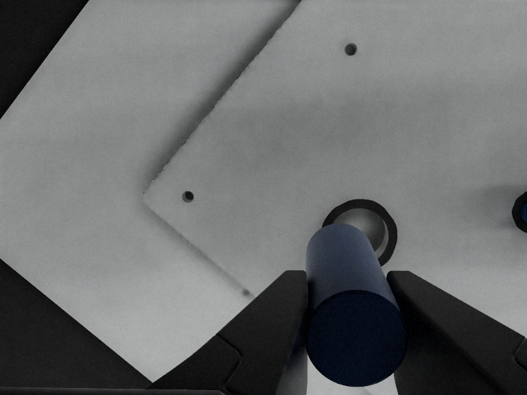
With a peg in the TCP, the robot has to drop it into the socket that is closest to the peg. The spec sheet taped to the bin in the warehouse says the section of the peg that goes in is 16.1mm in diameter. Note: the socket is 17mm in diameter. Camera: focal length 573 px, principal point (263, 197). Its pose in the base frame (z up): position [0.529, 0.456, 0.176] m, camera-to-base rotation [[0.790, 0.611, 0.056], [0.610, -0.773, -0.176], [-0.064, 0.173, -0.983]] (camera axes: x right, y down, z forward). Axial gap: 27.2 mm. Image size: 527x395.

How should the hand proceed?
Shift the peg 7.4 mm to the right and 2.2 mm toward the bottom of the picture. Then push it straight in.
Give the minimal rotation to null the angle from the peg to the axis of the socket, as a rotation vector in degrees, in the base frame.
[0, 1, 0]
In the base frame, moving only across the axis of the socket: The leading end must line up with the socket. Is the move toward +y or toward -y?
+y
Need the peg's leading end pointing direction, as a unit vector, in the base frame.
[0.02, 0.00, -1.00]
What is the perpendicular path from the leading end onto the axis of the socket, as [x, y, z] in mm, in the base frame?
[7.2, 2.8, 0.0]
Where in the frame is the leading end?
(339, 255)
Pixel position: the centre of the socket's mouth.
(358, 237)
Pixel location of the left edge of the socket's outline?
(328, 237)
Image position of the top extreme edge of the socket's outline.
(359, 208)
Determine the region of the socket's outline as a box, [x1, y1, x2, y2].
[328, 208, 389, 266]
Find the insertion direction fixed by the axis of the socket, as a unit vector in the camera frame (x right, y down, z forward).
[0.06, -0.17, 0.98]
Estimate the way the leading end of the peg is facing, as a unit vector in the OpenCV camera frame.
[0.08, -0.16, 0.98]
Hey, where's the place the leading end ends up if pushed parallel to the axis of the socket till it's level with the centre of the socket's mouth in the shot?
(332, 229)
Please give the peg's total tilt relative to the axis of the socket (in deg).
1°
